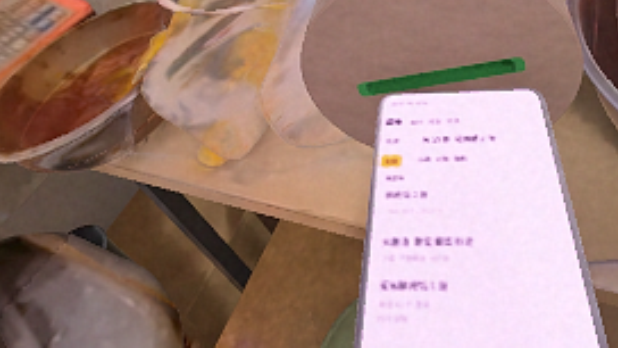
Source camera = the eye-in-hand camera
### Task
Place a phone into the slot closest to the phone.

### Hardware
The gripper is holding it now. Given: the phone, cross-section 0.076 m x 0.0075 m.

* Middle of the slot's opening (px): [438, 77]
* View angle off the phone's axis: 48°
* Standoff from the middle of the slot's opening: 17.8 mm
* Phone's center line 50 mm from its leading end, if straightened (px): [466, 196]
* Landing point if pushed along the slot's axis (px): [457, 65]

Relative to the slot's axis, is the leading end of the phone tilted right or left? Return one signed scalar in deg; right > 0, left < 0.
0

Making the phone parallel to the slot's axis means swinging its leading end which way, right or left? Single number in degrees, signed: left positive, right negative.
0

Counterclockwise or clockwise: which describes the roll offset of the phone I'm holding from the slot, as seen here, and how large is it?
Clockwise, 10°.

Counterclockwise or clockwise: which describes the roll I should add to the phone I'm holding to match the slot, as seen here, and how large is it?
Counterclockwise, 10°.

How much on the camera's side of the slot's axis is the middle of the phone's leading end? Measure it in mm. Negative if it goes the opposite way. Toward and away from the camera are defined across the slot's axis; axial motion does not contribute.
8.7
